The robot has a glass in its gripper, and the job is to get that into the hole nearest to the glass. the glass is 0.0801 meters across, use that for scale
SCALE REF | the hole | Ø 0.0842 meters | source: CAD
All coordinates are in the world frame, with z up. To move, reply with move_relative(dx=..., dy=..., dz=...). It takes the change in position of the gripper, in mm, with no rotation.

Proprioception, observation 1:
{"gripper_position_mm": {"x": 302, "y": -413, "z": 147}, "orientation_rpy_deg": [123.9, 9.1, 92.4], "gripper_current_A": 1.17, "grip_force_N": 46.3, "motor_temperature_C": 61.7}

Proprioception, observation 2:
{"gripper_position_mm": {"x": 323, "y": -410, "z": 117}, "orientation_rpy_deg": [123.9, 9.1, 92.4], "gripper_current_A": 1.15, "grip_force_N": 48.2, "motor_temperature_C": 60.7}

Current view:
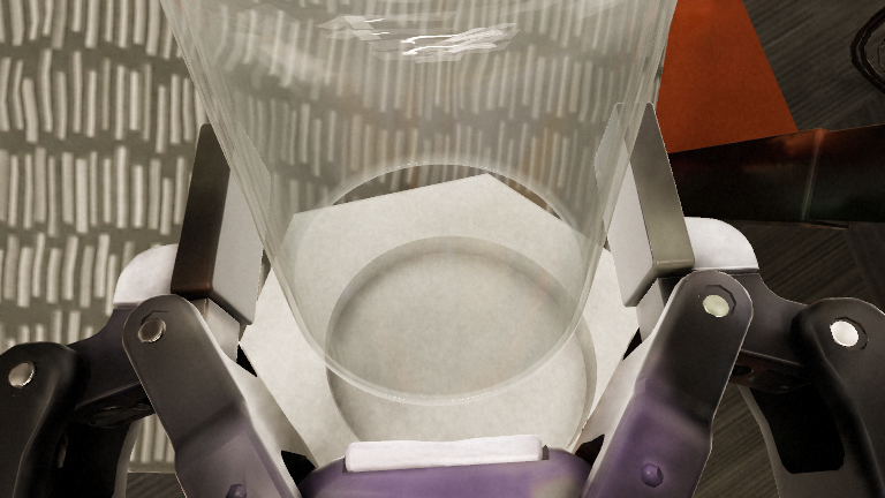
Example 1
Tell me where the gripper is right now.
{"x": 323, "y": -410, "z": 117}
